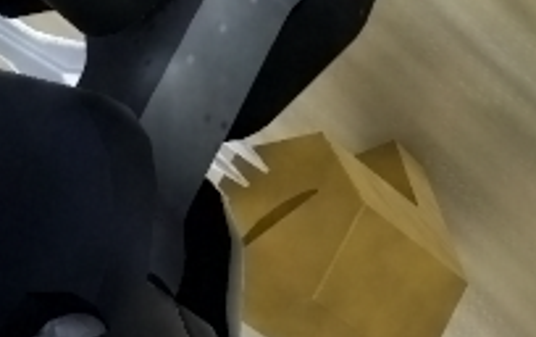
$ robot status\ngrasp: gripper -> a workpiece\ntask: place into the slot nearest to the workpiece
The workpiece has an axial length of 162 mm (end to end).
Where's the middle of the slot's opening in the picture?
[272, 218]
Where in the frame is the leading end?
[238, 194]
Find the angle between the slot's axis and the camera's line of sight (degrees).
44
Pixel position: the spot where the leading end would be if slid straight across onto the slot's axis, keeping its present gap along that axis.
[261, 210]
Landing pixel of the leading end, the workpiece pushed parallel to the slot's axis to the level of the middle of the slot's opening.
[248, 202]
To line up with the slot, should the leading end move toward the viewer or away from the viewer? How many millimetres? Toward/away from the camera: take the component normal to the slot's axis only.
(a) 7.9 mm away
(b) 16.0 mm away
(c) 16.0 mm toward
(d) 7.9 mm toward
d
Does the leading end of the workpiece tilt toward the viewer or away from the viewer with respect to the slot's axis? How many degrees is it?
4° away
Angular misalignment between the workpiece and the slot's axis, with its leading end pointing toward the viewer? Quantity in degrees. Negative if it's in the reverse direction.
-4
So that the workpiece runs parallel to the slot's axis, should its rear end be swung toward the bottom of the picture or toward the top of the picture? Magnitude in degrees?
1° up
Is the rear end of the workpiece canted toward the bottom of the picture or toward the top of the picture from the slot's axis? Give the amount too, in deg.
1° down
